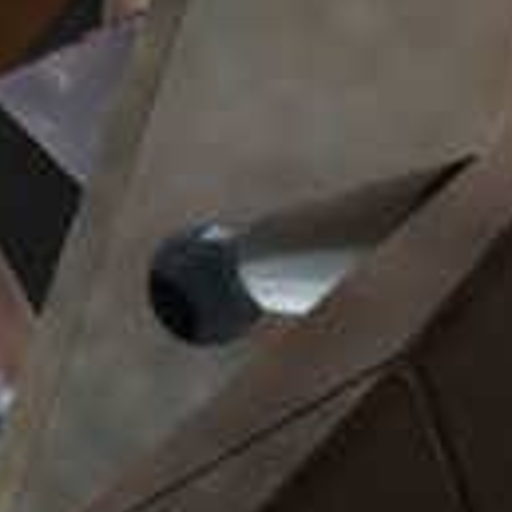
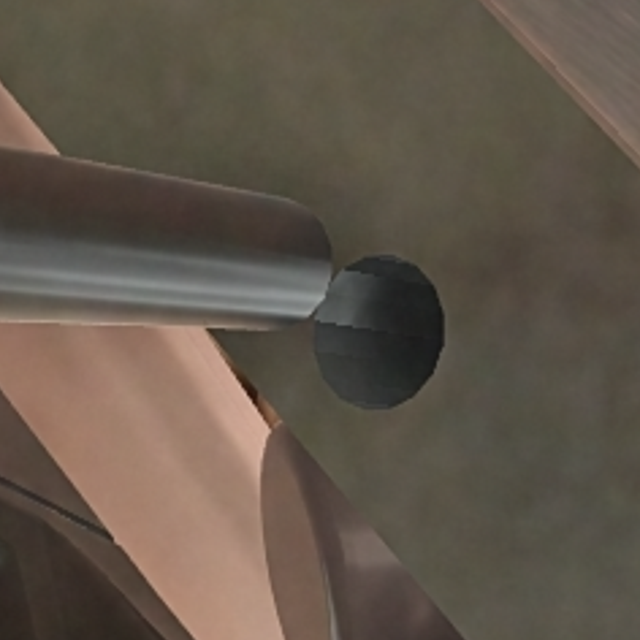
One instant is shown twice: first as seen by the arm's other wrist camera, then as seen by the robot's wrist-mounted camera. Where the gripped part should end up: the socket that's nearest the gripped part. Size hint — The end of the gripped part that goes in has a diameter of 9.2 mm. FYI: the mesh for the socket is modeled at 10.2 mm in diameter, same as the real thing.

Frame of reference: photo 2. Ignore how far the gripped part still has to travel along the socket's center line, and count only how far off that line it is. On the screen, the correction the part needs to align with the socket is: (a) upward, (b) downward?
(b) downward

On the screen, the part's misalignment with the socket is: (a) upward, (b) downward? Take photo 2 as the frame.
(a) upward

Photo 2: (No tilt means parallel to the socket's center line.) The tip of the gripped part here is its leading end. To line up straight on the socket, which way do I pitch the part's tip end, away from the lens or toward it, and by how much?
Toward the lens, 7°

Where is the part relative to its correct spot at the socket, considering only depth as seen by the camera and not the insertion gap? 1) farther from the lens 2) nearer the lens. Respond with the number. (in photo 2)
2

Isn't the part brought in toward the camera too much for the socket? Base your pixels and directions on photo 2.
Yes

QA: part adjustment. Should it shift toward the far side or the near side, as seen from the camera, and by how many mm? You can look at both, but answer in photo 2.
Far side, 0.8 mm

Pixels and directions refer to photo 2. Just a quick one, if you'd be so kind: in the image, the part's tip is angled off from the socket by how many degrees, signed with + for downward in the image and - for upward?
-2°
